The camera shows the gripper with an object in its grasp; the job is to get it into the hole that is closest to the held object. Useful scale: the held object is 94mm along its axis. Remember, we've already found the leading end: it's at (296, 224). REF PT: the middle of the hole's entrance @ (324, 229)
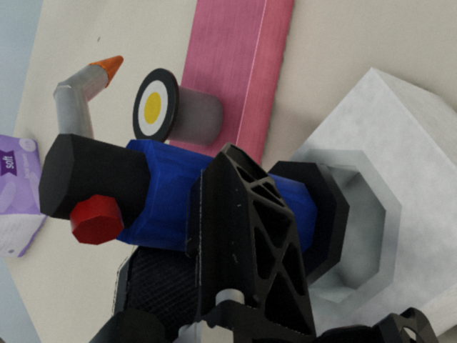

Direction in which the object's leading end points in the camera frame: [0.76, 0.21, 0.61]
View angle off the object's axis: 43°
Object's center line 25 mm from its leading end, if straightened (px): (248, 220)
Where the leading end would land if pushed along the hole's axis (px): (303, 224)
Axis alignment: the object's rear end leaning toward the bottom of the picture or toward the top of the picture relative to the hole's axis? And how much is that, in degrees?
5° up
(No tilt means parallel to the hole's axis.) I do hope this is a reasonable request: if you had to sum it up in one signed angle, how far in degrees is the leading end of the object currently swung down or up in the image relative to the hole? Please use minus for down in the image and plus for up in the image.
-5°
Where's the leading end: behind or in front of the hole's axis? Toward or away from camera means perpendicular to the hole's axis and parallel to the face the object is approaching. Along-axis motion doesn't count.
Behind
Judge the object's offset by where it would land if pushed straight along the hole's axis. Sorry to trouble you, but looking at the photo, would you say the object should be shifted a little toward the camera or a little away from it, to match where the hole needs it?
toward
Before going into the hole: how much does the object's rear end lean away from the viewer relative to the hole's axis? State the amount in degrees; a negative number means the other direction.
1
